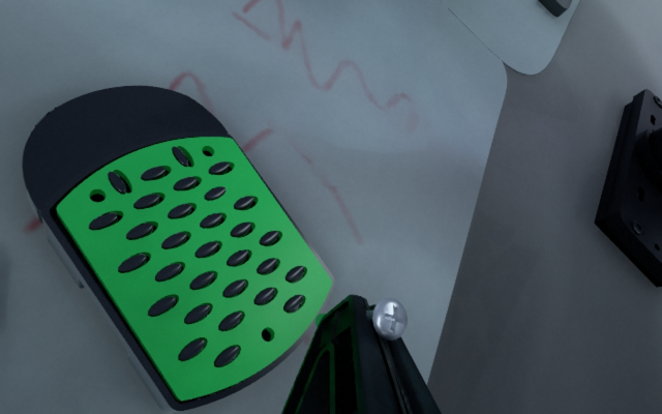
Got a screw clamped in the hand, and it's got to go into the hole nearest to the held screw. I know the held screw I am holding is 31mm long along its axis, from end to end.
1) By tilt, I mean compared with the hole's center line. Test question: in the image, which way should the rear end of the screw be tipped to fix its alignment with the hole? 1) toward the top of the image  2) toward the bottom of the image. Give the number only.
1
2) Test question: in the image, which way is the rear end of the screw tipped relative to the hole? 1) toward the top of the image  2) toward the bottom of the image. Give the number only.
2
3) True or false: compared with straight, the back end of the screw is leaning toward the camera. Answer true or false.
true
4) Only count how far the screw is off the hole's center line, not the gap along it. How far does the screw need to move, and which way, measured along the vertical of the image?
3.0 mm toward the top
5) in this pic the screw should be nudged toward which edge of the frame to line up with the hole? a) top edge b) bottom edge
a
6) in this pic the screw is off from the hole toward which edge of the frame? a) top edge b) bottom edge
b
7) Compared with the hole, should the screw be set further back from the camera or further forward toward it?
Further forward
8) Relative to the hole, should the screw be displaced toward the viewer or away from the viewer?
Toward the viewer
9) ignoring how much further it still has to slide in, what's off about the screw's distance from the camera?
it's too far
